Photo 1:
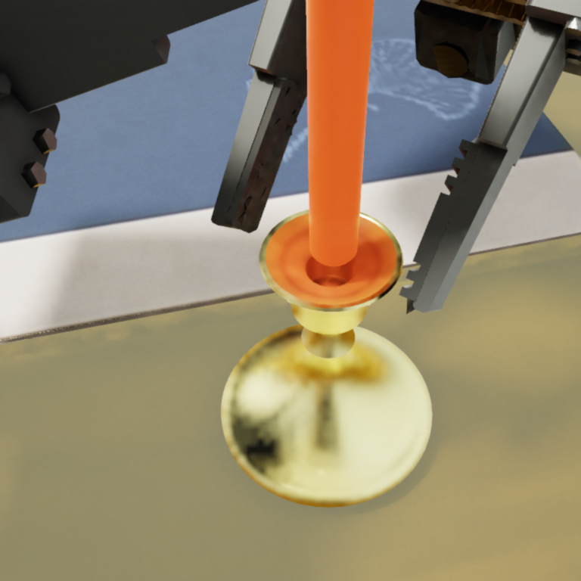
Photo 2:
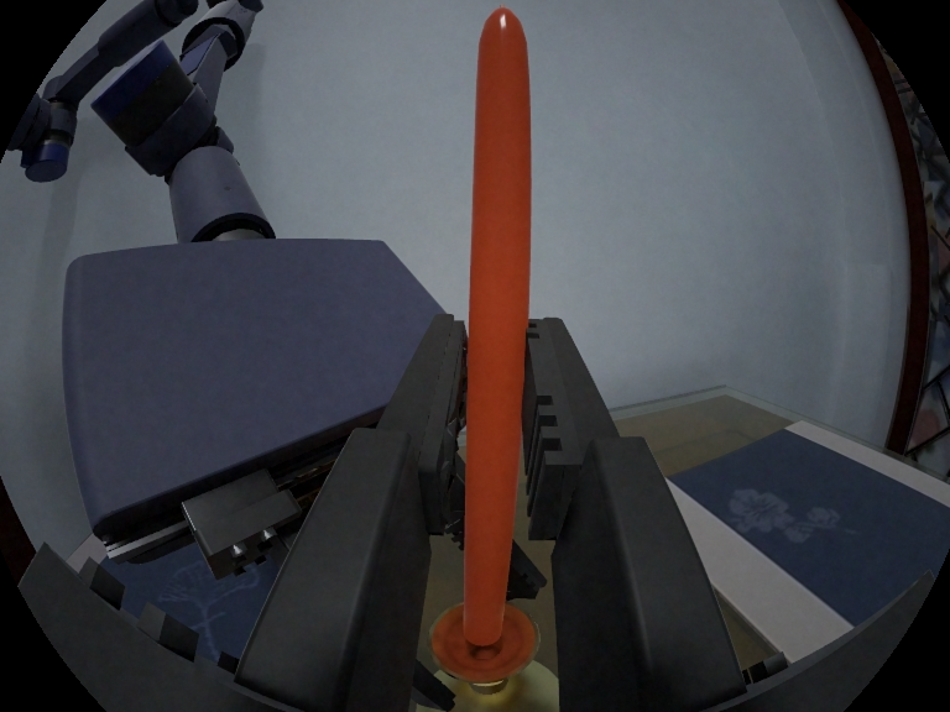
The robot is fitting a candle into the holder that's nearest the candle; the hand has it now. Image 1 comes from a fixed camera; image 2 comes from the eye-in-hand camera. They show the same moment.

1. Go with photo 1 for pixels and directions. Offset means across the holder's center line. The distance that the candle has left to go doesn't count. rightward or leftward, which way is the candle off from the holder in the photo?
rightward
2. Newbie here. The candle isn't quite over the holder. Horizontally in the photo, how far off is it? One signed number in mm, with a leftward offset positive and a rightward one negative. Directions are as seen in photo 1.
-0.6 mm
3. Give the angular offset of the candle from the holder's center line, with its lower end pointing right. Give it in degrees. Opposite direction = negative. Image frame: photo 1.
0
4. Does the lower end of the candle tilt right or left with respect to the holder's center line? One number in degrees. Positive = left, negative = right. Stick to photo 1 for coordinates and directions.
0
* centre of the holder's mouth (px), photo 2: (483, 636)
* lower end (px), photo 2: (482, 632)
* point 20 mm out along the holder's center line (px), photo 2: (478, 600)
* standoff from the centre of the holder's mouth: 1.4 mm
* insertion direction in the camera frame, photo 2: [0.07, 0.98, 0.20]
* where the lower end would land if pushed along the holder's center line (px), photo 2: (482, 635)
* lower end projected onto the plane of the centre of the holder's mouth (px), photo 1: (333, 253)
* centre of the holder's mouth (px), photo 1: (330, 254)
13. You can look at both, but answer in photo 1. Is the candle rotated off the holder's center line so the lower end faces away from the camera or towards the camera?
away
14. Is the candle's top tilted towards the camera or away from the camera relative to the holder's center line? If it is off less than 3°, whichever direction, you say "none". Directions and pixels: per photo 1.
towards
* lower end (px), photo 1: (333, 249)
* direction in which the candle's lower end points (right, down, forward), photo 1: [0.03, 0.59, 0.81]
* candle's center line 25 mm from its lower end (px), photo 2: (485, 585)
